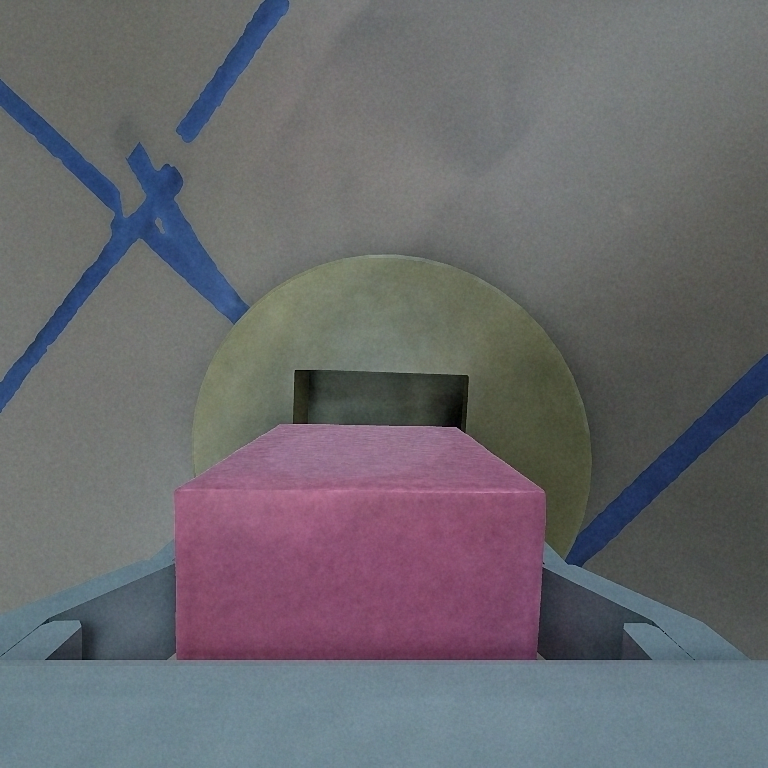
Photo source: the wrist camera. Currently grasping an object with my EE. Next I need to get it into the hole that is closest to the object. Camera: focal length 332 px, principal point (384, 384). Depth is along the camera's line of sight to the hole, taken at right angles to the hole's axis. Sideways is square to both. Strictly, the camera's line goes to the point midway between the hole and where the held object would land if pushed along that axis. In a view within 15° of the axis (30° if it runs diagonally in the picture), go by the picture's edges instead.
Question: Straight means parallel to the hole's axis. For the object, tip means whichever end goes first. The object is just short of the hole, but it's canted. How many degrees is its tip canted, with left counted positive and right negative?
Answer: +9°
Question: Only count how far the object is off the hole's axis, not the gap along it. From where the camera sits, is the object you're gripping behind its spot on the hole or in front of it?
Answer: Behind
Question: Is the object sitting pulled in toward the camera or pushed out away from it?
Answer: Pushed out away from the camera, 15.1 mm.
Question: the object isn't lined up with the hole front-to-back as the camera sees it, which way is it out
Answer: back, away from the camera
